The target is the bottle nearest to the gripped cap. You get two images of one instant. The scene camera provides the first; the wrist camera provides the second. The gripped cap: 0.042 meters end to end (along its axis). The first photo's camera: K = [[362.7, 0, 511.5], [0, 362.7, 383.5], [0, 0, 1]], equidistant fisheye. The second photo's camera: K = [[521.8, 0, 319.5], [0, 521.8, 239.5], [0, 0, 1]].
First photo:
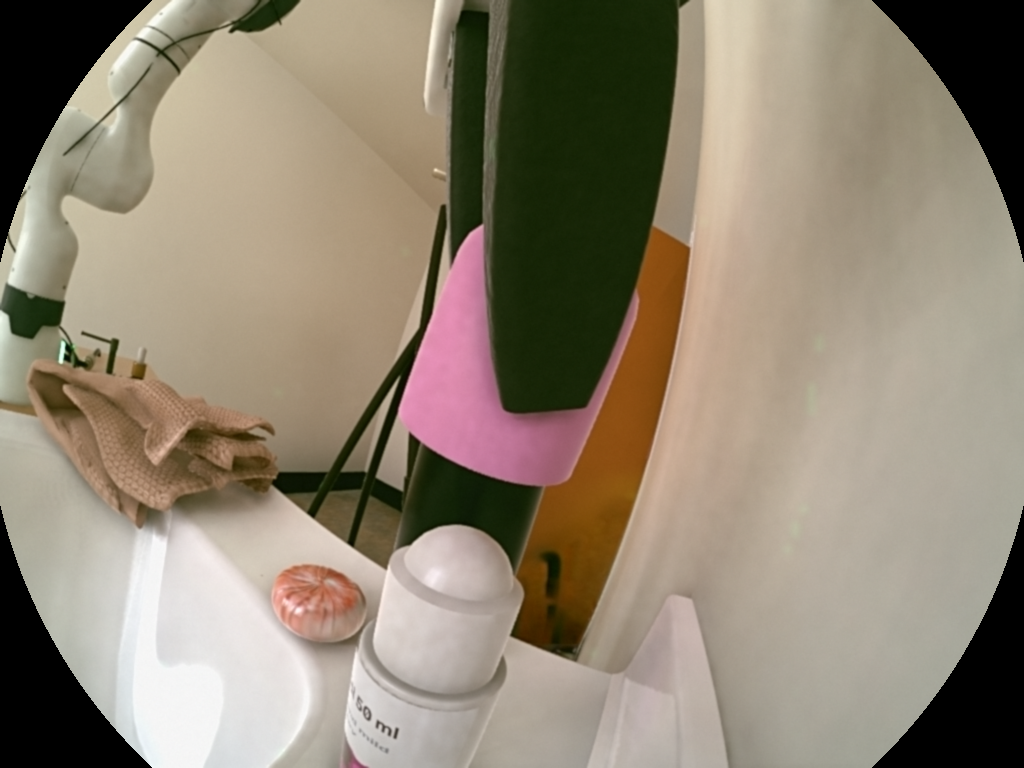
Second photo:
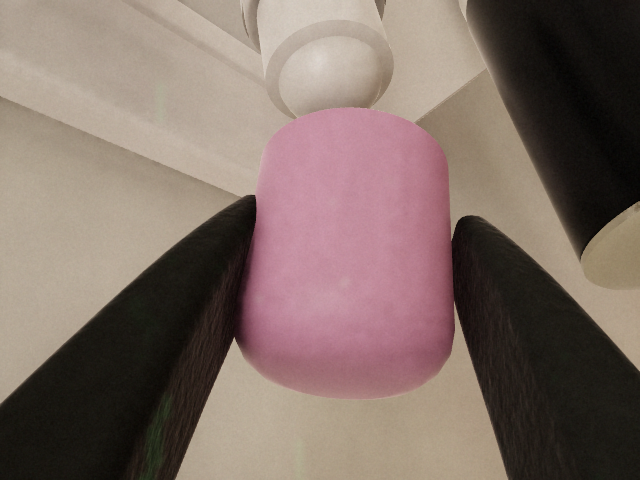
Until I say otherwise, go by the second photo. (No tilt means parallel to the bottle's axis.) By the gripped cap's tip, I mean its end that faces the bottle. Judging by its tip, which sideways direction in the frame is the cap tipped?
Right
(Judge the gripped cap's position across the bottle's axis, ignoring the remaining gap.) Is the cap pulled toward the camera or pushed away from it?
pulled
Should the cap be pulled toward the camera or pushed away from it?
pushed
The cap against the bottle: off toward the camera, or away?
toward the camera
